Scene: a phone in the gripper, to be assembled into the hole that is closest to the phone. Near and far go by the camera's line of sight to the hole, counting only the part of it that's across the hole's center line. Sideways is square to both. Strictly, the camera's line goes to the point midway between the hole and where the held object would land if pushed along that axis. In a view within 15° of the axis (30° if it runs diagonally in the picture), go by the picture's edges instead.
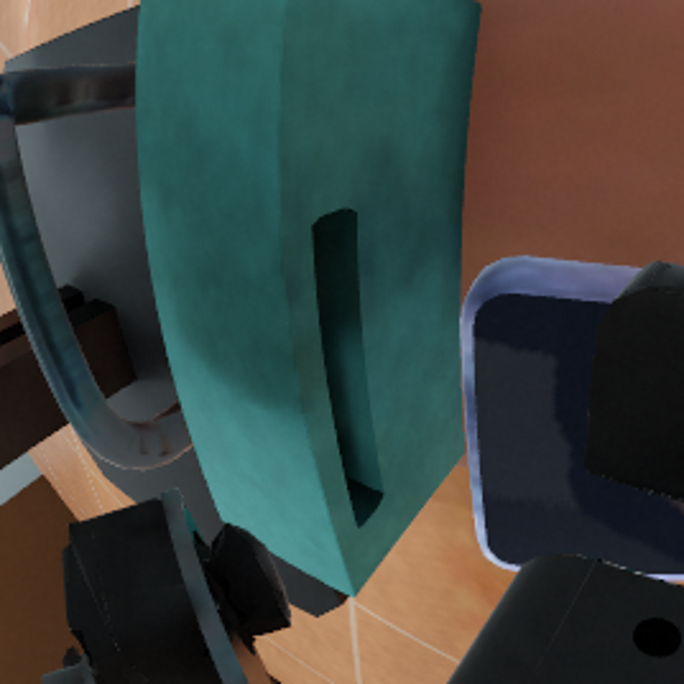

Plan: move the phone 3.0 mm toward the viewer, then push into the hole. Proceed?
Not yet. Tilt the phone's back end 11° toward the bottom of the picture and 11° toward the viewer, pivoting on its leading end. Turn it 2° clockwise, as seen from its back end. Then make that move, and push it straight in.

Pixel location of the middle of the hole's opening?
[348, 387]

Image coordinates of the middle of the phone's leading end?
[470, 434]

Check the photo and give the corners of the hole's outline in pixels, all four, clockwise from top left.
[311, 220], [356, 202], [385, 498], [358, 531]

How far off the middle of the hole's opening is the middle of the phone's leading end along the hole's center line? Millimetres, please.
29.2 mm

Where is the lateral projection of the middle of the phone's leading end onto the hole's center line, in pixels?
[465, 431]

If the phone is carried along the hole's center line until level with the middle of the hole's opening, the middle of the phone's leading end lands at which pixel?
[355, 391]
